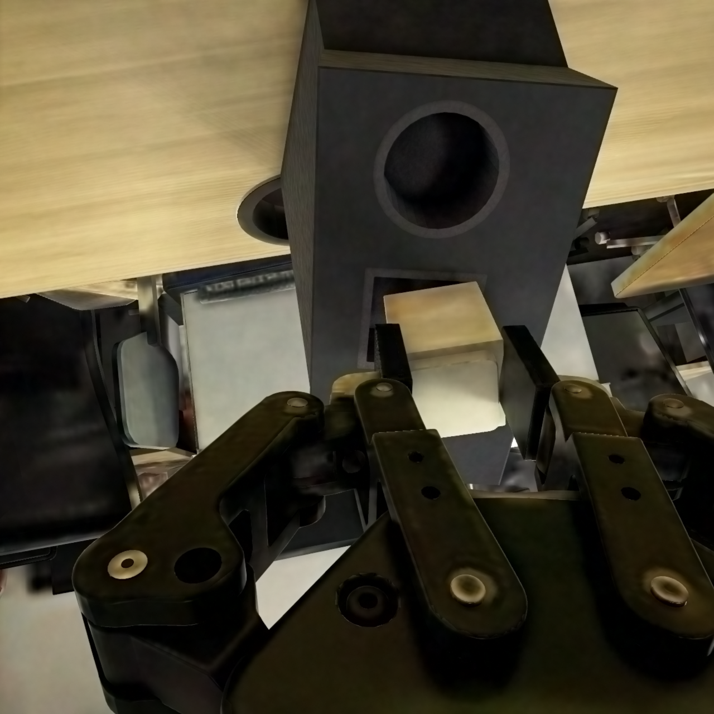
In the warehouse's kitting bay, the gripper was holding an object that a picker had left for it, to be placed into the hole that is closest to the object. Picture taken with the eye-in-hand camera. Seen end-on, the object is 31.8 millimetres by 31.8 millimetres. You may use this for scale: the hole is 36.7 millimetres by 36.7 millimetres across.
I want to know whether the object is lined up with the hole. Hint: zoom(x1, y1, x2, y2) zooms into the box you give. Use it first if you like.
zoom(330, 210, 570, 450)
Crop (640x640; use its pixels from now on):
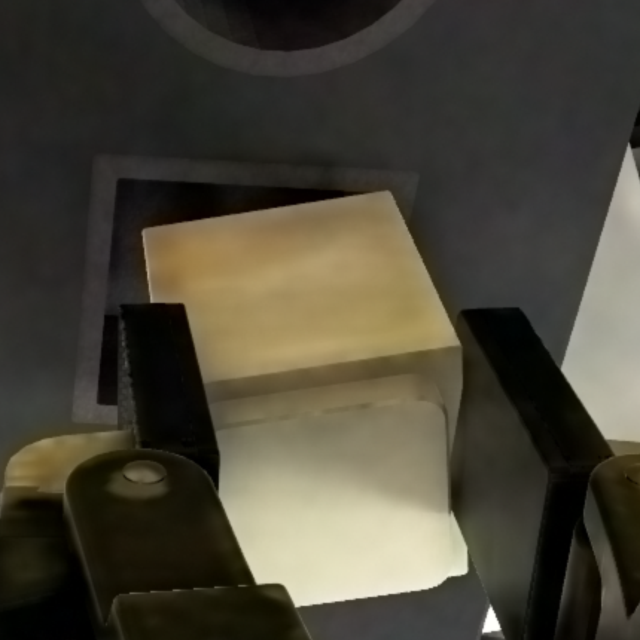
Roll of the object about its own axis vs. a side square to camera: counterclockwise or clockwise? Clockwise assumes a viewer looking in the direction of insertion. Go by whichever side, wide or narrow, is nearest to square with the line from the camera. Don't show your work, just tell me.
clockwise
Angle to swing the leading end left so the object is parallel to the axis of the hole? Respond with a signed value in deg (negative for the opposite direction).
-1
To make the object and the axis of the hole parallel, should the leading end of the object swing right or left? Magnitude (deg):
1° right
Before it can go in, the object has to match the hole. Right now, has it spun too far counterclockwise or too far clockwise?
counterclockwise
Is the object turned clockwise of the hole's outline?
No.
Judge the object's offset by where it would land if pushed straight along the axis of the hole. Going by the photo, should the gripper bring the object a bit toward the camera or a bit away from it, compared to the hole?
A bit away from the camera, 3 mm.
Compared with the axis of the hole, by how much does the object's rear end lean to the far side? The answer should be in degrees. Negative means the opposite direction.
-1
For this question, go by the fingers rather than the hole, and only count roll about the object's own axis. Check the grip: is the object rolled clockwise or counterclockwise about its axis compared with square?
counterclockwise
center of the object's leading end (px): [276, 315]
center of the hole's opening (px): [236, 303]
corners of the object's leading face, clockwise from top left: [141, 227], [390, 188], [401, 396], [172, 429]
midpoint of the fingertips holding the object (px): [307, 388]
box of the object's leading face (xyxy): [141, 188, 401, 429]
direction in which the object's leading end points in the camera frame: [-0.02, -0.54, 0.84]
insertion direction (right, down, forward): [-0.01, -0.56, 0.83]
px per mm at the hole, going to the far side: 6.1
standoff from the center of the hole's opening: 10 mm
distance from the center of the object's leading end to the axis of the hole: 6 mm
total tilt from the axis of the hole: 1°
